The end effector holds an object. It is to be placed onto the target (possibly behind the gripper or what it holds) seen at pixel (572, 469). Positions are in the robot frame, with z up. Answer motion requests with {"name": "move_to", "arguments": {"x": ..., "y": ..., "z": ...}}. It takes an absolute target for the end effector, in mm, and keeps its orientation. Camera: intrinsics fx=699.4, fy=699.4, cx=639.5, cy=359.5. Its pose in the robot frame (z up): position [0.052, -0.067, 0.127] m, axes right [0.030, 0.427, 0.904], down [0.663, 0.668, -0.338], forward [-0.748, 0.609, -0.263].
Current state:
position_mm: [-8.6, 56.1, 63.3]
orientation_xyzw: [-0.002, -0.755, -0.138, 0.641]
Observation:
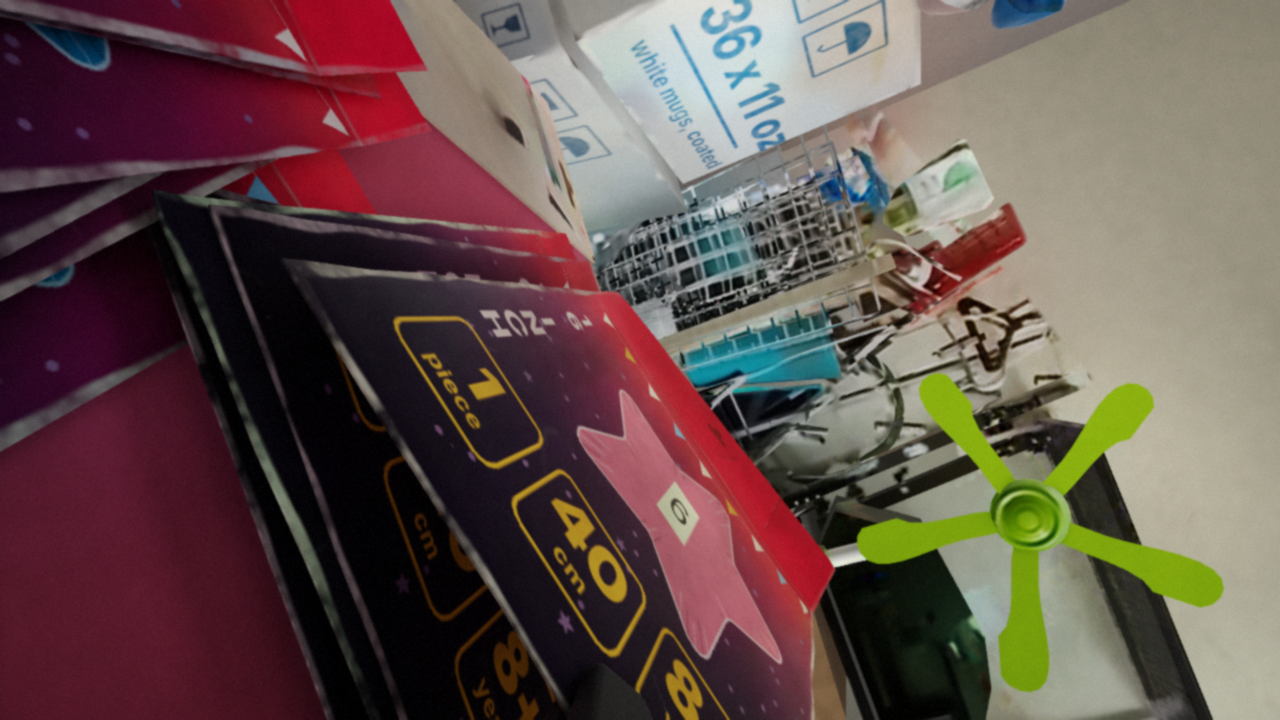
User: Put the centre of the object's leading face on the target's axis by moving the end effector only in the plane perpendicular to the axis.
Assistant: {"name": "move_to", "arguments": {"x": -35.1, "y": 55.7, "z": 63.3}}
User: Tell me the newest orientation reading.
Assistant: [-0.002, -0.755, -0.138, 0.641]
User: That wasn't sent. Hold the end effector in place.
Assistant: {"name": "move_to", "arguments": {"x": -8.6, "y": 56.1, "z": 63.3}}
